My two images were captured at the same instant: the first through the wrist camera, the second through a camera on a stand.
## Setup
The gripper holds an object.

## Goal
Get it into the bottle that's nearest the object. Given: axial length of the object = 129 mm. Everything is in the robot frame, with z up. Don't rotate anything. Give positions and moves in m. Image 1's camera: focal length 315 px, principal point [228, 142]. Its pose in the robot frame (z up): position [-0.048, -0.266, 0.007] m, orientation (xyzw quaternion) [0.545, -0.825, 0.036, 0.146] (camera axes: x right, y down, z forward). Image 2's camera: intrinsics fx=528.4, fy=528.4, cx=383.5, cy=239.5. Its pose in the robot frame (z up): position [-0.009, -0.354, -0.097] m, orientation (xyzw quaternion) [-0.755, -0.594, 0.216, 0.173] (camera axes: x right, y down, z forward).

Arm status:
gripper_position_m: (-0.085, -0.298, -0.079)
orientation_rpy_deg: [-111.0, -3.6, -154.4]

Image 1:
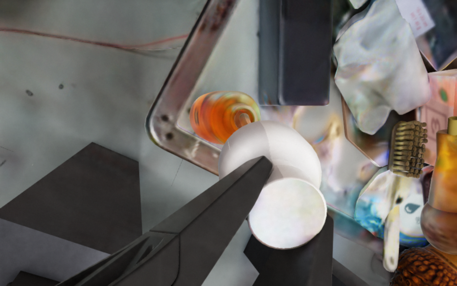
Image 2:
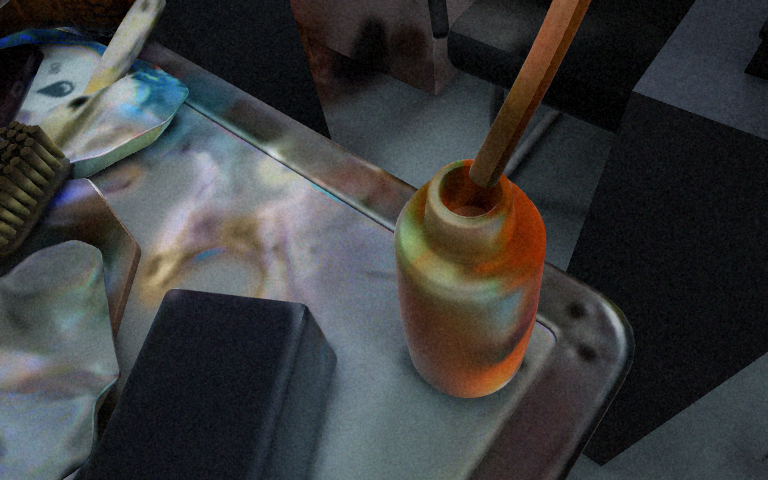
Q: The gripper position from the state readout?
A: (-0.085, -0.298, -0.079)

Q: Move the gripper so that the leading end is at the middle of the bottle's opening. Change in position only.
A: (-0.002, -0.002, -0.007)

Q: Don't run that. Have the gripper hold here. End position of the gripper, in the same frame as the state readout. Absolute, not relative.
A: (-0.085, -0.298, -0.079)

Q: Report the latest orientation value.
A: [-111.0, -3.6, -154.4]
